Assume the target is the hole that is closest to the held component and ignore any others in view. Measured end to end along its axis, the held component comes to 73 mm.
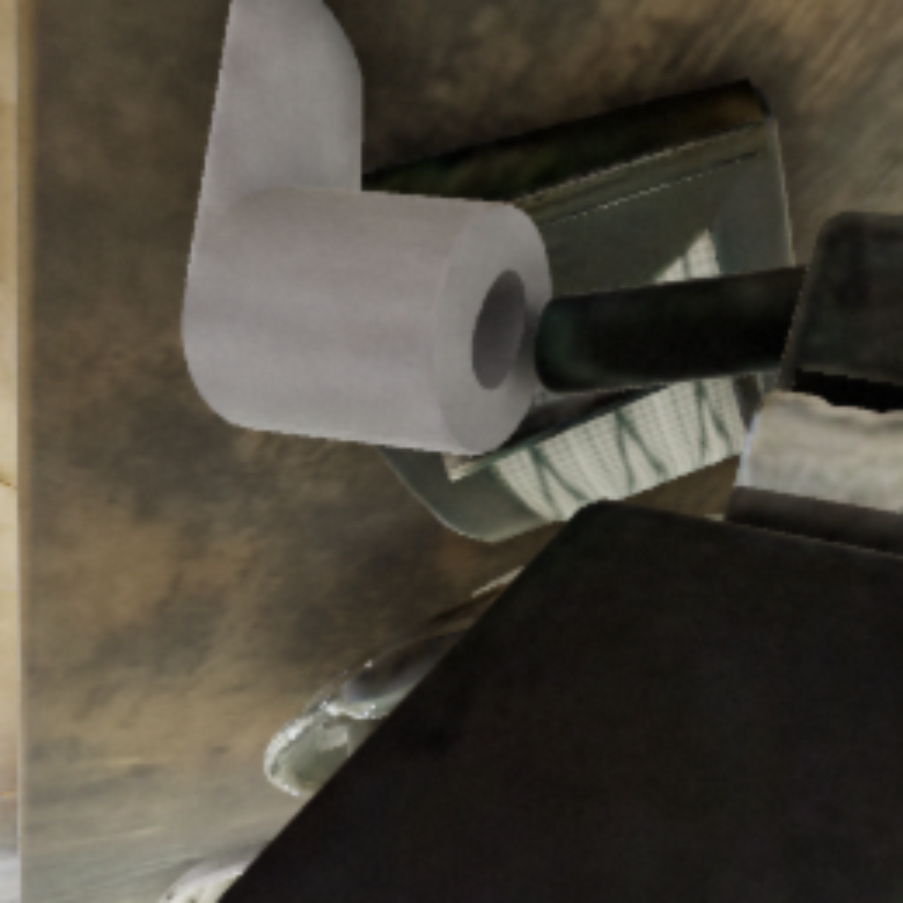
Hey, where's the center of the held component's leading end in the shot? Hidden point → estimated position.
(546, 347)
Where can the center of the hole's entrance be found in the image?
(500, 329)
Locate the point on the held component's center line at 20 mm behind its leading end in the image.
(702, 326)
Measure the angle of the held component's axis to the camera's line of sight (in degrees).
65
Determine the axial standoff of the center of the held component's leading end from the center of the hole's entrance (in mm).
2
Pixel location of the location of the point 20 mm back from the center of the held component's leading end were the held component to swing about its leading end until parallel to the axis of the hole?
(704, 363)
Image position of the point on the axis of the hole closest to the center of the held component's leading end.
(516, 330)
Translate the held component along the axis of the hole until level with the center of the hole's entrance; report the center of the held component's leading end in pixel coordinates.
(531, 345)
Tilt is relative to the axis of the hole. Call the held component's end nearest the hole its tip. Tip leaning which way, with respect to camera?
Away from the camera.
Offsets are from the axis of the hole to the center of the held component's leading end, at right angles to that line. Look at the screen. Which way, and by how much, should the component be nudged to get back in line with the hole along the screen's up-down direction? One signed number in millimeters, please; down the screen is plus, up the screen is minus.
-2 mm
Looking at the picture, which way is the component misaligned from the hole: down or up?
Down
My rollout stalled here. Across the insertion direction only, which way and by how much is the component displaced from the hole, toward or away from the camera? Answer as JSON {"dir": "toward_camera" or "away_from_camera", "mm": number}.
{"dir": "away_from_camera", "mm": 9}
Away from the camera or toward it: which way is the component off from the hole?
away
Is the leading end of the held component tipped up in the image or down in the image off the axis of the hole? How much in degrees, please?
13° down
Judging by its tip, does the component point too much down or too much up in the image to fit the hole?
down
